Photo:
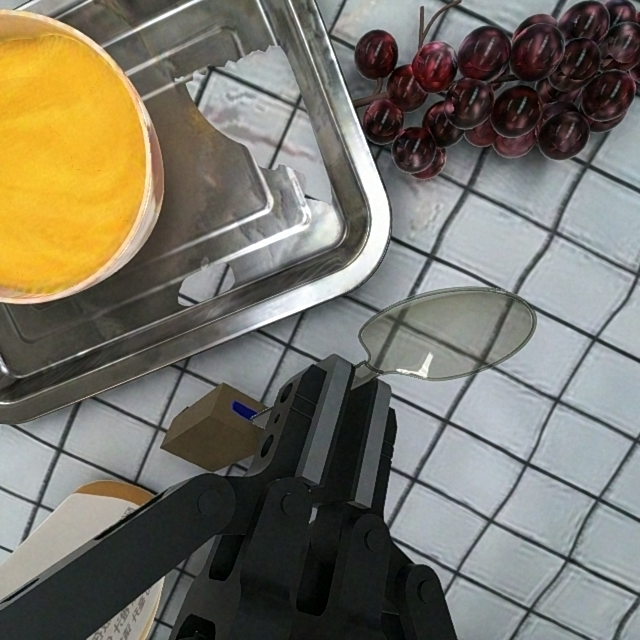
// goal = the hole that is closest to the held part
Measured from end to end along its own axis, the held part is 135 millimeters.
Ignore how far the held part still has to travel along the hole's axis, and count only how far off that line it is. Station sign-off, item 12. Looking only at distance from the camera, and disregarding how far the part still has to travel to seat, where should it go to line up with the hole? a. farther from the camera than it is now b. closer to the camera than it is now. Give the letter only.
b
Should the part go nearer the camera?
Yes
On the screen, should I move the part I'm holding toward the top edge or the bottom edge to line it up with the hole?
top
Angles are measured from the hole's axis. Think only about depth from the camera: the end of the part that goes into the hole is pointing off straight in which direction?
Away from the camera
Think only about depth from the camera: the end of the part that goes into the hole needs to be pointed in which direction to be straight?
Toward the camera
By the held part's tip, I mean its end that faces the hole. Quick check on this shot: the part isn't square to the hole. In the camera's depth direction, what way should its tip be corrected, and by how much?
Toward the camera, 9°
